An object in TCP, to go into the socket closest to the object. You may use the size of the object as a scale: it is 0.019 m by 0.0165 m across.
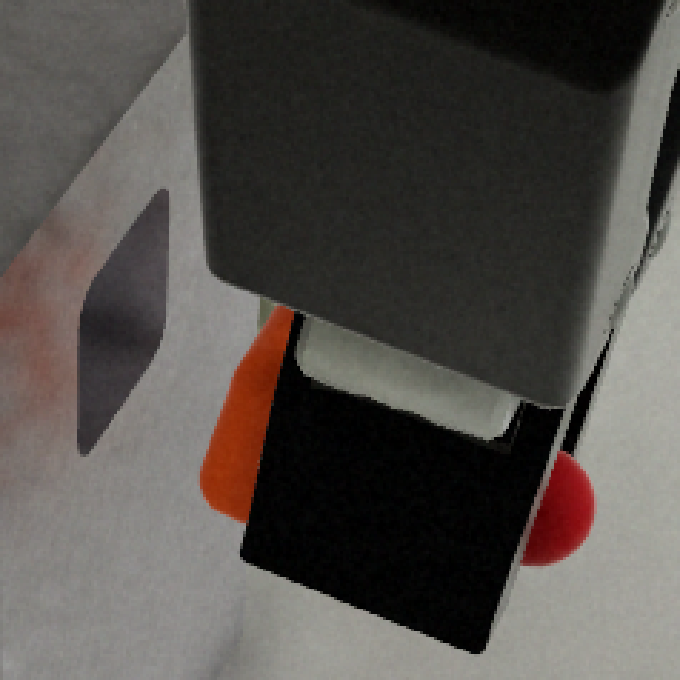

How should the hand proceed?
Tilt the object's back end 10° up in the image and 9° closer to the camera, pivoting on its leading end. Move the object 2.0 mm up in the image and 2.0 mm closer to the camera. Then slide it straight in.
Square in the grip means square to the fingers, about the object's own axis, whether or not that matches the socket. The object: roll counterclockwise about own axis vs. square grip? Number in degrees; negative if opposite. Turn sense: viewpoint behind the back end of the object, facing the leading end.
0
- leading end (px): (245, 375)
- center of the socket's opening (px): (124, 320)
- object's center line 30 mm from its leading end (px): (579, 528)
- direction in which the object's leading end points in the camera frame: [-0.90, -0.42, 0.10]
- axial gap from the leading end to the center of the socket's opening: 10.6 mm
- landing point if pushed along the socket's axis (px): (125, 345)
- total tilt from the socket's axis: 13°
